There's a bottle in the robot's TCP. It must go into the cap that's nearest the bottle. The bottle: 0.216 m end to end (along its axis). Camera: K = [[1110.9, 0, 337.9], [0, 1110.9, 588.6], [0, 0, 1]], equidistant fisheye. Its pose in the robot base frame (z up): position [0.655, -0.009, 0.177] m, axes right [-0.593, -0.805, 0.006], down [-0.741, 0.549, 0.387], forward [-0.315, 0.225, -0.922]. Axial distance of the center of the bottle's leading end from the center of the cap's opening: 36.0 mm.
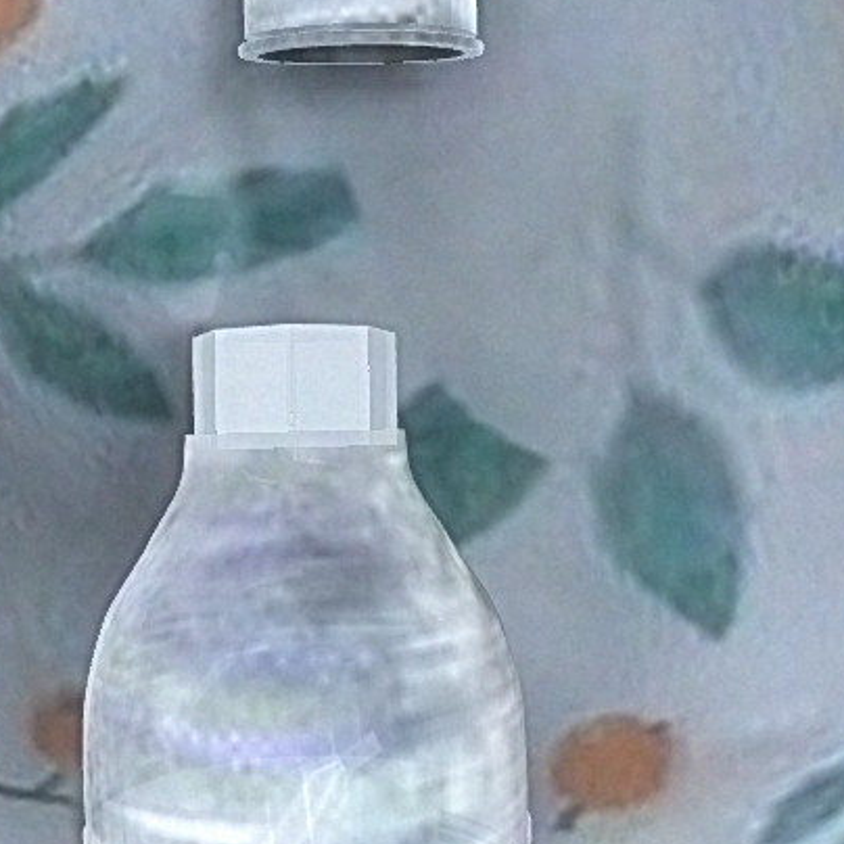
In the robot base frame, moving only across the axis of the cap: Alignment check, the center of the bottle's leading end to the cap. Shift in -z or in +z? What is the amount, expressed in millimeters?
Can't tell exactly from this view: somewhere between 20.0 mm -z and 7.0 mm -z. I'd look again from closer, or from another side.

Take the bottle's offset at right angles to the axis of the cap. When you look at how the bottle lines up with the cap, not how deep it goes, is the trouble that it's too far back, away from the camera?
No

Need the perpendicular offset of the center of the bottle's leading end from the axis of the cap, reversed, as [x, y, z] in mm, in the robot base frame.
[-5.5, -7.6, -9.6]

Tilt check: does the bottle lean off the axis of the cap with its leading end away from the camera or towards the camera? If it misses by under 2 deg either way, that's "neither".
Away

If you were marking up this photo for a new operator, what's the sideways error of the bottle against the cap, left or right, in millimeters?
Left, 9.4 mm

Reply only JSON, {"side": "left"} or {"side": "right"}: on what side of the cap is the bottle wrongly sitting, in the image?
{"side": "left"}

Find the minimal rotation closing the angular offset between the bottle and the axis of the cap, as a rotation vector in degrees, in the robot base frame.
[-8, -12, 0]
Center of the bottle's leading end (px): (293, 334)
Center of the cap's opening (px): (361, 54)
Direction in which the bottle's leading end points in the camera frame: [-0.02, -0.99, -0.14]
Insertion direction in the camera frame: [-0.02, -0.93, -0.38]
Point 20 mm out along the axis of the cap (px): (364, 203)
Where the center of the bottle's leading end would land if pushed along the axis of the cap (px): (285, 48)
